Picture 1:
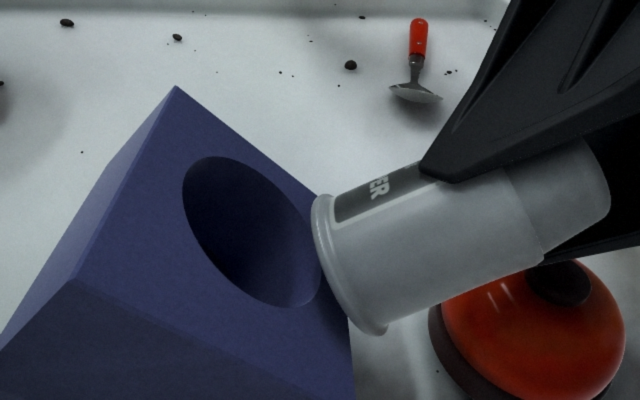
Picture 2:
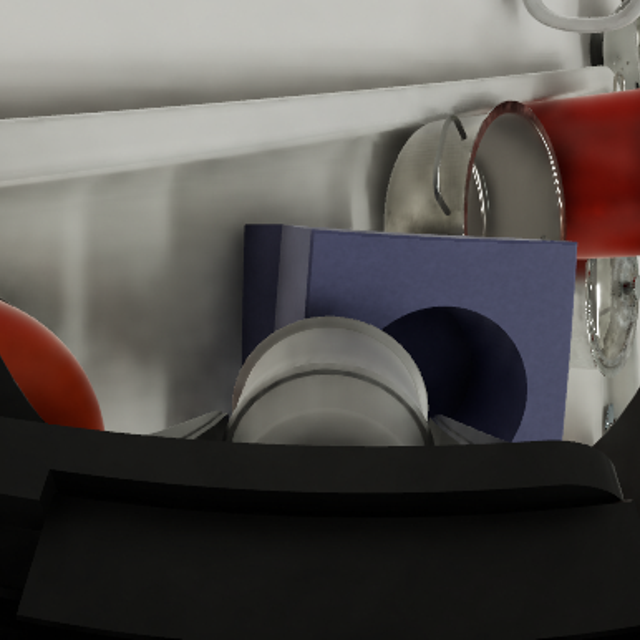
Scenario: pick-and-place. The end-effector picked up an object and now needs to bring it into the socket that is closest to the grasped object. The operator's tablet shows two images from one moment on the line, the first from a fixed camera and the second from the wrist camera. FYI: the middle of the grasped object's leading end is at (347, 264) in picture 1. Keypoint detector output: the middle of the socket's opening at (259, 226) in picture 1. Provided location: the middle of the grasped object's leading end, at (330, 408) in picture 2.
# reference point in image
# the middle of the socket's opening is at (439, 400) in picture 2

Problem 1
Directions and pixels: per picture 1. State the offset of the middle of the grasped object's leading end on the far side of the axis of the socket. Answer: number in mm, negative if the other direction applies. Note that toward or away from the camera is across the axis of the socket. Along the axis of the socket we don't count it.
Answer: 17.4
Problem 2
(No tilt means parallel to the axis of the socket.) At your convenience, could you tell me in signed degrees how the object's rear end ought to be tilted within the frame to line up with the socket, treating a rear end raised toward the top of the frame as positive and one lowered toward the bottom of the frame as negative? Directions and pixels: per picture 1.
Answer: +11.7°
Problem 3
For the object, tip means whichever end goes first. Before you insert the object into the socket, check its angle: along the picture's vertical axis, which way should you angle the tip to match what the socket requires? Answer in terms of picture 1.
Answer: Down
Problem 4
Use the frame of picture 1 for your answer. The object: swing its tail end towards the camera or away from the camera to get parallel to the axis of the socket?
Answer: towards
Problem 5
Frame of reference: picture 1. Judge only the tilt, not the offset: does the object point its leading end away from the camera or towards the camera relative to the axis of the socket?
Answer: towards
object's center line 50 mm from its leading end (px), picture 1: (506, 197)
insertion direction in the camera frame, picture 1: [-0.71, 0.57, 0.41]
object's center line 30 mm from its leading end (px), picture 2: (328, 439)
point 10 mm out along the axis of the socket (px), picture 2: (453, 409)
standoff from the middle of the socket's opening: 6.7 mm
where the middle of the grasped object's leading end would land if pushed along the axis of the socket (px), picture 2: (323, 402)
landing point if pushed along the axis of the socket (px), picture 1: (332, 275)
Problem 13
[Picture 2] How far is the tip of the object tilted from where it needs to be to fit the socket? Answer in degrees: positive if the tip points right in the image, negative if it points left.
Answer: +13.5°
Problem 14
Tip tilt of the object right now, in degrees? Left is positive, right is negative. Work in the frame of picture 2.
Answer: -13.5°
